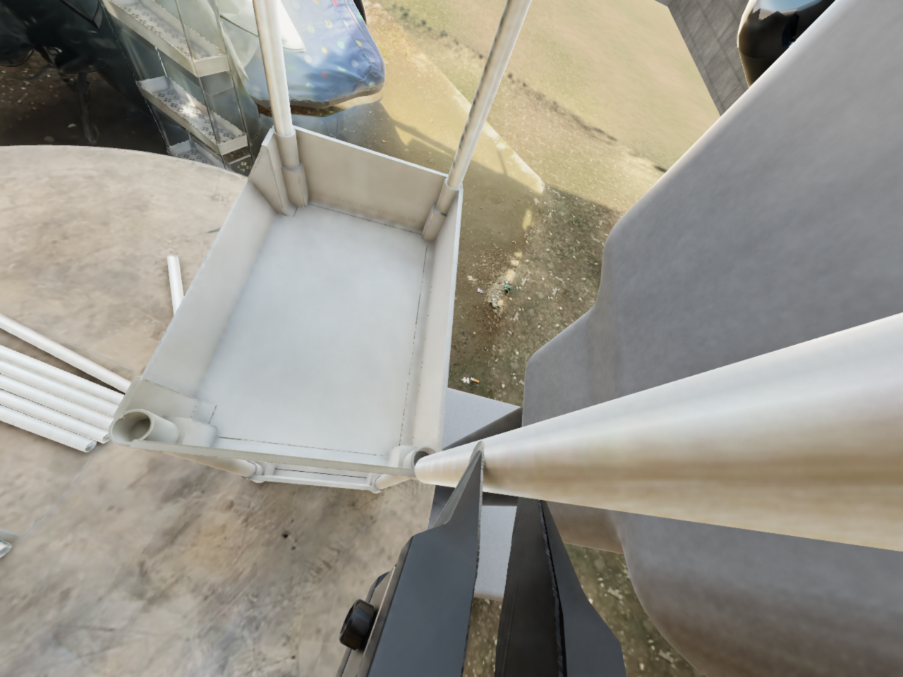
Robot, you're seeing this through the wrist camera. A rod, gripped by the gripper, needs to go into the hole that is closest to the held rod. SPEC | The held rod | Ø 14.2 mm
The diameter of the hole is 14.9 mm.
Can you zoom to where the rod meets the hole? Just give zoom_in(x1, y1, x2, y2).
zoom_in(380, 420, 480, 520)
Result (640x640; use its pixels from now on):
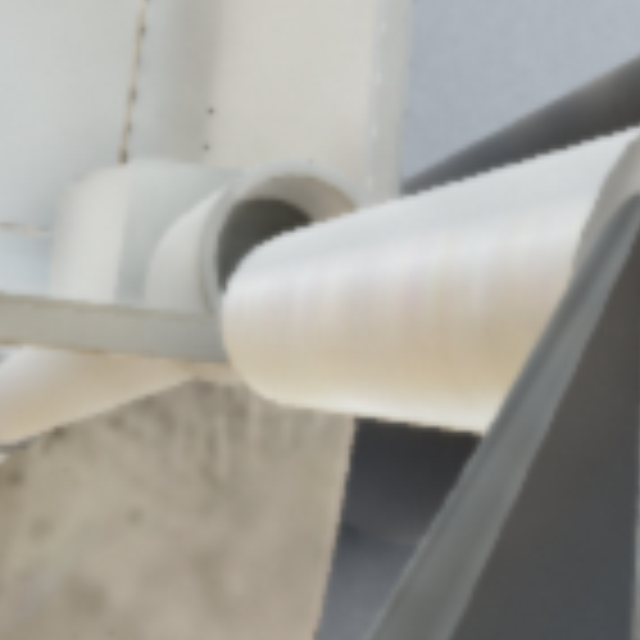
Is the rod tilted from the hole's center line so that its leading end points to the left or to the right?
Right
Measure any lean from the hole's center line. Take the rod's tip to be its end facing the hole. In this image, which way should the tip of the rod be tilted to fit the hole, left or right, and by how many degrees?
Left, 3 degrees
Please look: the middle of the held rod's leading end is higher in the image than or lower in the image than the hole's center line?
Lower
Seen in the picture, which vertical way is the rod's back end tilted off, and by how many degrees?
Down, 4°
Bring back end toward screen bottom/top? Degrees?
Toward screen top, 4°
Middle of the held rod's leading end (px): (300, 317)
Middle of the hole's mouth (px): (294, 258)
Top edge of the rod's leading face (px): (304, 231)
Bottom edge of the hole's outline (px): (291, 344)
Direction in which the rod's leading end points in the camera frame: [-0.23, 0.37, 0.90]
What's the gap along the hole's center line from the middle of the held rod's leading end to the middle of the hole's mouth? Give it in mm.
Unclear from nearly end-on: roughly 0 to 22 mm. A look from the side would help.
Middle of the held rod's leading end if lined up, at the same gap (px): (324, 243)
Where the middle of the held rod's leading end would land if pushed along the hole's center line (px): (271, 329)
